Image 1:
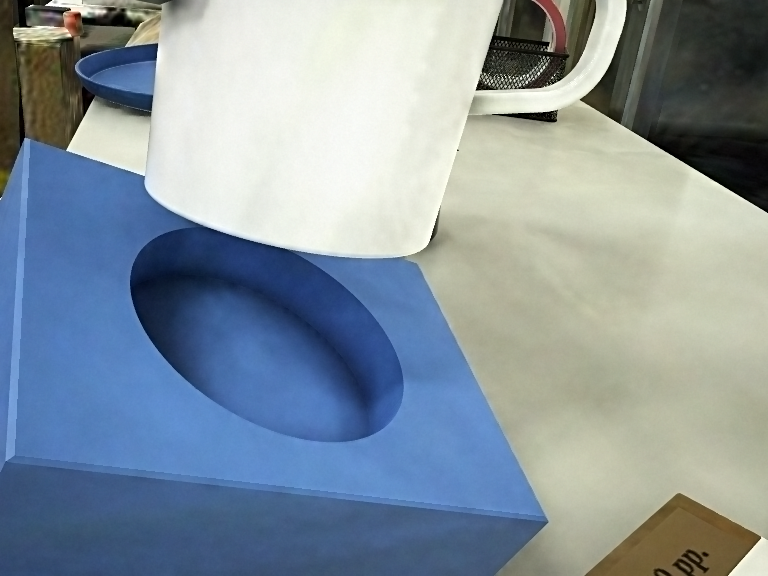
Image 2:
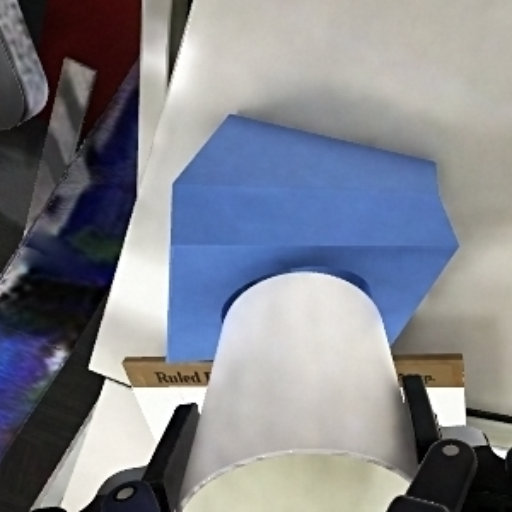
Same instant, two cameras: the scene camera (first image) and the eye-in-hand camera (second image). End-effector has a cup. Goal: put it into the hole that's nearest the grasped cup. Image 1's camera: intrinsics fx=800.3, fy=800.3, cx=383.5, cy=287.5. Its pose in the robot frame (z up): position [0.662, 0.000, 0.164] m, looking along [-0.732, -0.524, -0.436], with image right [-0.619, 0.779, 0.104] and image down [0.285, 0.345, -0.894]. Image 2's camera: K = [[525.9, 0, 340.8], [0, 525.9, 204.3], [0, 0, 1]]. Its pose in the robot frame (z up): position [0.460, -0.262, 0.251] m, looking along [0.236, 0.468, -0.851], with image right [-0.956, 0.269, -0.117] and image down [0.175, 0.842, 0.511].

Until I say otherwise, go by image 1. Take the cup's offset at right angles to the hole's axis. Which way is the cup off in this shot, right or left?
It's off to the left.
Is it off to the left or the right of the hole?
left
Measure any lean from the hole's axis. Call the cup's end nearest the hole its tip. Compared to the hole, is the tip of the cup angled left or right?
Right.
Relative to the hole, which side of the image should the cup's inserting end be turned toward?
Left
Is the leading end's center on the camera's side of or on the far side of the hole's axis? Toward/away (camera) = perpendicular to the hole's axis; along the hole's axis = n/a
Far side
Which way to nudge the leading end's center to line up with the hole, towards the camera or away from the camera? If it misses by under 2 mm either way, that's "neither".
Towards
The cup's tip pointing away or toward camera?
toward
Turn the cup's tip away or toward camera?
away
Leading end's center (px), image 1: (290, 211)
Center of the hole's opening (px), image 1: (276, 324)
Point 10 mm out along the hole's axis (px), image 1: (296, 293)
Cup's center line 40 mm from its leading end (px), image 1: (325, 34)
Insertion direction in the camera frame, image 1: [-0.52, 0.73, 0.45]
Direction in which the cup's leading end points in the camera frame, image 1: [-0.23, 0.93, 0.30]
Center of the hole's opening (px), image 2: (298, 309)
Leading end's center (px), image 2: (303, 335)
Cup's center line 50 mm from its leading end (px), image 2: (304, 442)
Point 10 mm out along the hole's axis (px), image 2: (301, 329)
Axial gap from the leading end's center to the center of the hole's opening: 21.1 mm
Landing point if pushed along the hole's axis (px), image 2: (296, 291)
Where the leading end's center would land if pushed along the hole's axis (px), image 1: (250, 277)
